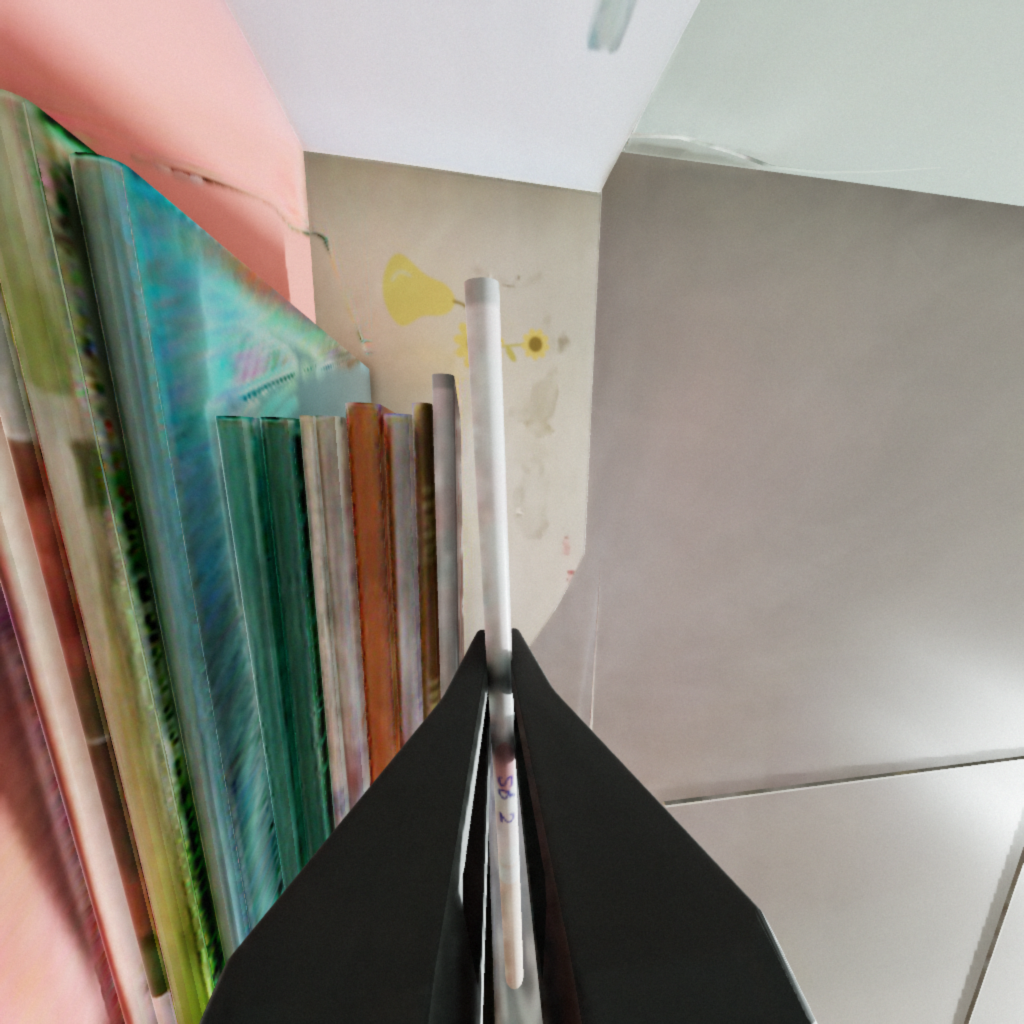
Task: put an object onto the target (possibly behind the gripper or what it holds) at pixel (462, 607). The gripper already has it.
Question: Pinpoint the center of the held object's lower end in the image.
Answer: [491, 596]
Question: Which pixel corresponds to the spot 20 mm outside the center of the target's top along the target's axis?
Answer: [498, 605]
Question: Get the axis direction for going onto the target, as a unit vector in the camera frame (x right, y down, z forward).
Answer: [-0.99, 0.01, -0.13]
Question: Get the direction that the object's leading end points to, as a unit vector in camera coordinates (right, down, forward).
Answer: [-1.00, 0.05, -0.05]
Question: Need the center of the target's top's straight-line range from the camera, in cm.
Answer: 20.1 cm
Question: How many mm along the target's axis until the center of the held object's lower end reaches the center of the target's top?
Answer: 13.9 mm
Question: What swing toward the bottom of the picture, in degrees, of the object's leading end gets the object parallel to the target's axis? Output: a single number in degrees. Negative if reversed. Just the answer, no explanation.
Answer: -1
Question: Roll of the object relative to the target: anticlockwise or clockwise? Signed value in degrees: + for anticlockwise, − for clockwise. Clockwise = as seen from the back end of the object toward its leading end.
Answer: +6
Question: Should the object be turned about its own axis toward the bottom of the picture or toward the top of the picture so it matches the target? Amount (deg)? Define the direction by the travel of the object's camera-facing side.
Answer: Up, 6°
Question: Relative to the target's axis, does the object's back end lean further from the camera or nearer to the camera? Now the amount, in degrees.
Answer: Nearer, 5°
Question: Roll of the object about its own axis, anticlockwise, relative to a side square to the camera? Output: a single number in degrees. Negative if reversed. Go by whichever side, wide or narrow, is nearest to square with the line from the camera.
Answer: +30
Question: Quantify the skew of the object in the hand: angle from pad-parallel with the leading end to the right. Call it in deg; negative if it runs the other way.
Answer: -90
